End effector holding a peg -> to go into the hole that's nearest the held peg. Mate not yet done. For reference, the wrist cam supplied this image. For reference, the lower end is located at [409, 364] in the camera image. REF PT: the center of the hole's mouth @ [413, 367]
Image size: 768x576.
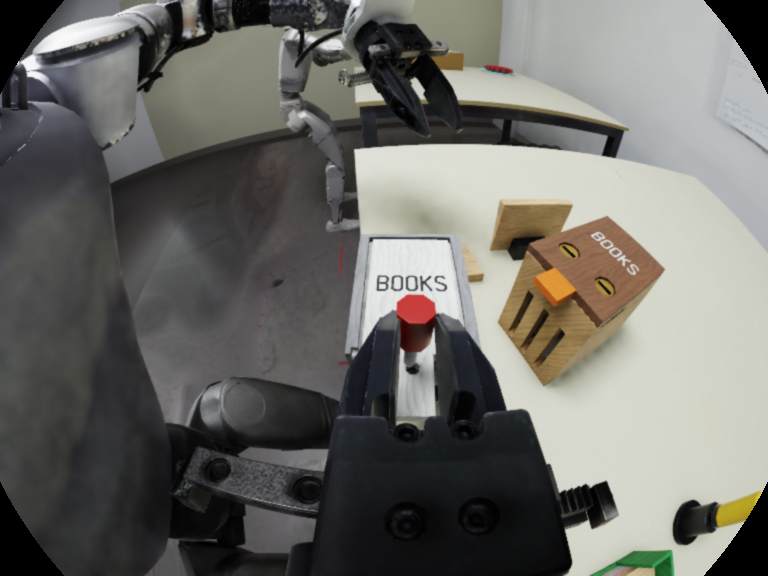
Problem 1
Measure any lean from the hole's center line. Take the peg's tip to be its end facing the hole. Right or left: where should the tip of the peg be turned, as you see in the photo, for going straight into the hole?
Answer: right
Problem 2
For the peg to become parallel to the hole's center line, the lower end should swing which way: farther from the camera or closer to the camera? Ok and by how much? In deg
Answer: 4° farther
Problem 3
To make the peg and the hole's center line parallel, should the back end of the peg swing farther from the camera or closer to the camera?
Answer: Closer
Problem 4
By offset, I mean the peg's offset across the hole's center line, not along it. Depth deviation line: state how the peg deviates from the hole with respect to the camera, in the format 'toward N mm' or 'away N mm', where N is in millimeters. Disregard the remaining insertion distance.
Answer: toward 2.4 mm
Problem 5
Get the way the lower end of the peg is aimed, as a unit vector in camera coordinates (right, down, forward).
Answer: [0.00, 0.71, 0.71]
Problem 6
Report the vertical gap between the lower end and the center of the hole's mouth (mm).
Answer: 7.4
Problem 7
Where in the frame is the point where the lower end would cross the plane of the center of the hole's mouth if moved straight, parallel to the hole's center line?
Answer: [408, 371]
